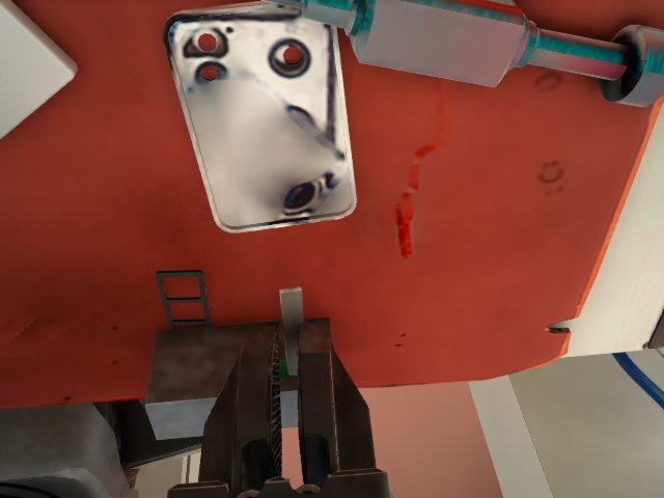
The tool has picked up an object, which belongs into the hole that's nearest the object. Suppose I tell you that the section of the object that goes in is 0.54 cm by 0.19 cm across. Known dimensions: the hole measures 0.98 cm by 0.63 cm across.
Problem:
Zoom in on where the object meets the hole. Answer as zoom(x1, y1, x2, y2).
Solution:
zoom(220, 270, 370, 420)
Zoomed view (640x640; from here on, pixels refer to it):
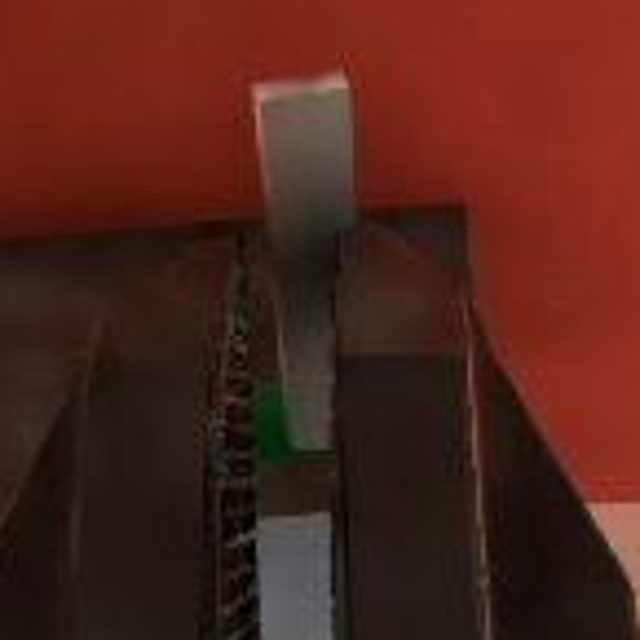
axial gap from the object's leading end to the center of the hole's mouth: 2.5 mm

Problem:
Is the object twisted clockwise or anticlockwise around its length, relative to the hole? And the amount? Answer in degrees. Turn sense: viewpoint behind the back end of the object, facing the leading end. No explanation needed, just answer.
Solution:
13° anticlockwise

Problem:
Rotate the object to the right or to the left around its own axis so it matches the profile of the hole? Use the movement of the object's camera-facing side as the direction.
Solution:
left
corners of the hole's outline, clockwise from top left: [202, 393], [338, 382], [343, 451], [204, 463]
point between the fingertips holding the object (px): [314, 252]
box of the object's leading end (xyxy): [295, 432, 366, 465]

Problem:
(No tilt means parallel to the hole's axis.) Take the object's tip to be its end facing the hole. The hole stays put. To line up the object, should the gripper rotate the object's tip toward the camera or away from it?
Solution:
Rotate the tip 9° away from the camera.
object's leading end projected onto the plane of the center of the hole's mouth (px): [333, 470]

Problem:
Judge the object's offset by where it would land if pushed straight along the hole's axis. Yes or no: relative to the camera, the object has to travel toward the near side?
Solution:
No

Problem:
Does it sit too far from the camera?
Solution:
No.
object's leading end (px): [331, 448]
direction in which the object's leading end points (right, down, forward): [0.02, 0.85, 0.52]
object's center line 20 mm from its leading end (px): [316, 220]

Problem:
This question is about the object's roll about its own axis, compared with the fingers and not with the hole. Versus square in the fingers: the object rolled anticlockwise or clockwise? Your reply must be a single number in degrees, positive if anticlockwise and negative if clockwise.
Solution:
+14
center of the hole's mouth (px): [272, 422]
